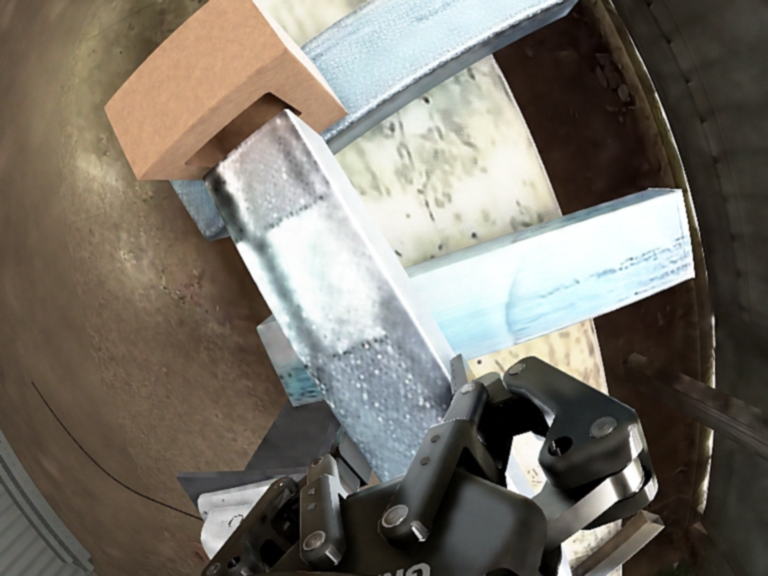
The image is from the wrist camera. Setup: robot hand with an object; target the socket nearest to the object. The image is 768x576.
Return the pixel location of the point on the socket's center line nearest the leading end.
(259, 157)
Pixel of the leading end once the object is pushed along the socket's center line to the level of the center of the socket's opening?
(252, 134)
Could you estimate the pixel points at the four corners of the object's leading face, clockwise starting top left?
(200, 178), (286, 107), (323, 138), (251, 192)
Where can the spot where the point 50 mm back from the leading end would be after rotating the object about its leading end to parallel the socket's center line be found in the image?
(316, 235)
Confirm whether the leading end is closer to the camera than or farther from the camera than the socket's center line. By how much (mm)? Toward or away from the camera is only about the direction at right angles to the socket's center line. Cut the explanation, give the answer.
Farther, 3 mm
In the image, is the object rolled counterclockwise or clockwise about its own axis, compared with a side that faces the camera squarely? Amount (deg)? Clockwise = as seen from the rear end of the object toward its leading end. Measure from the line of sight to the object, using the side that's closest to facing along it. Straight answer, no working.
Counterclockwise, 17°
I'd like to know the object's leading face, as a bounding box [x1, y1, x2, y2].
[200, 107, 323, 192]
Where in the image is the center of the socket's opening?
(246, 135)
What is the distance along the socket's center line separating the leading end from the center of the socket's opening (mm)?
14 mm
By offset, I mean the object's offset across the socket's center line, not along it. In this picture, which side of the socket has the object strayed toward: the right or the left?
It has strayed toward the right.
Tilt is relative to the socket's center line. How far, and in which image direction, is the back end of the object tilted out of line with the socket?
3° to the left
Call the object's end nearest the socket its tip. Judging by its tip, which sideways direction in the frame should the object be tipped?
Left
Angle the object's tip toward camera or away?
toward
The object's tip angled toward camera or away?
away
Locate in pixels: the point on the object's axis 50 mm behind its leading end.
(311, 235)
